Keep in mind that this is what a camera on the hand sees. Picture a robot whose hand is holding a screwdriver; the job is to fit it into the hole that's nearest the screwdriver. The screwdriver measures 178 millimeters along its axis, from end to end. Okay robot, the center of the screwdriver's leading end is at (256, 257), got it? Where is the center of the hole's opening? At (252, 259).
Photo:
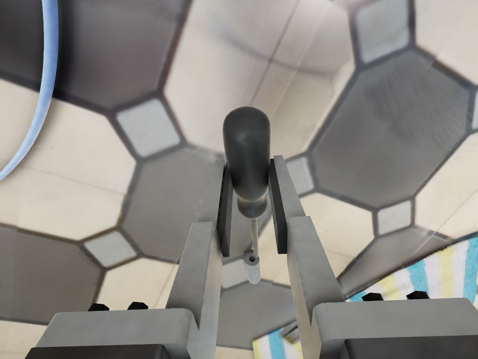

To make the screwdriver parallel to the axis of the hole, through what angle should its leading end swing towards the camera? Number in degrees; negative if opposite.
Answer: 9
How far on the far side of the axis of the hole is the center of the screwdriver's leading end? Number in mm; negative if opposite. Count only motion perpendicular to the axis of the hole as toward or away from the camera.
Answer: -0.3
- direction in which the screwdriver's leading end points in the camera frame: [0.08, 0.53, 0.85]
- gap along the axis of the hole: 3.6 mm
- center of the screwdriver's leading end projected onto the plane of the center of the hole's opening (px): (256, 258)
